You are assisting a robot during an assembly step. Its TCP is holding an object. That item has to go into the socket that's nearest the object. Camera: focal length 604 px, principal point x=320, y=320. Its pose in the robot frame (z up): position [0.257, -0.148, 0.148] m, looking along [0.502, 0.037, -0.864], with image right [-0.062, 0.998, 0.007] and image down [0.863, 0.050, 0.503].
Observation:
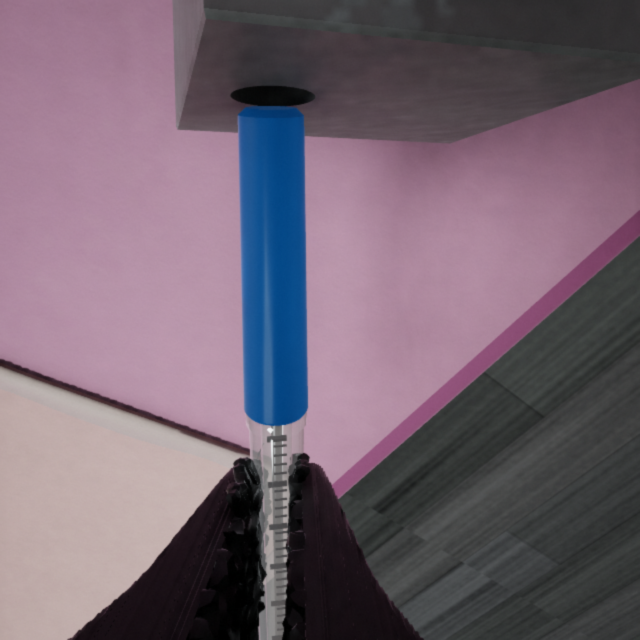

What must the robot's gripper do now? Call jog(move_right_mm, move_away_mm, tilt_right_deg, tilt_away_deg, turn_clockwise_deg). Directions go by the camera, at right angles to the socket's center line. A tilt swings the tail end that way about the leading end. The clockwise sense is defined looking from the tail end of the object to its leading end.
jog(0.3, -1.6, 0, -17, 0)
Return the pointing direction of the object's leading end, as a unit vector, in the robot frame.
[-0.99, -0.05, -0.12]
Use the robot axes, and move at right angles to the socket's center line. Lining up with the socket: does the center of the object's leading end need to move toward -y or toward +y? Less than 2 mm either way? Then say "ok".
ok
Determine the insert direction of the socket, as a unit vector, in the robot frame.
[-0.92, -0.05, -0.40]
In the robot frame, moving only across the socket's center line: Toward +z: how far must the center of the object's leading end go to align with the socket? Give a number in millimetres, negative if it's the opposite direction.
+1
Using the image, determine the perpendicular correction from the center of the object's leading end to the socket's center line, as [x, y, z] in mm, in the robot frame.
[-0.6, 0.3, 1.5]
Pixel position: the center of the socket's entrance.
x=273, y=96
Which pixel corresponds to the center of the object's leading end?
x=271, y=107
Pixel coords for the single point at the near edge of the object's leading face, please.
x=271, y=110
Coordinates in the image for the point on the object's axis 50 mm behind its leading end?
x=277, y=460
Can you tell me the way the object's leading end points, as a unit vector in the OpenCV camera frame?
[0.01, -0.92, -0.40]
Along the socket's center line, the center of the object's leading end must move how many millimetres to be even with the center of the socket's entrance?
1 mm
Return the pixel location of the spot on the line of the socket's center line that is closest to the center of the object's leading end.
x=273, y=104
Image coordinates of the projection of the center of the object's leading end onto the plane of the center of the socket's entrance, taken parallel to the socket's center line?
x=270, y=100
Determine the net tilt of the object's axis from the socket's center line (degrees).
17°
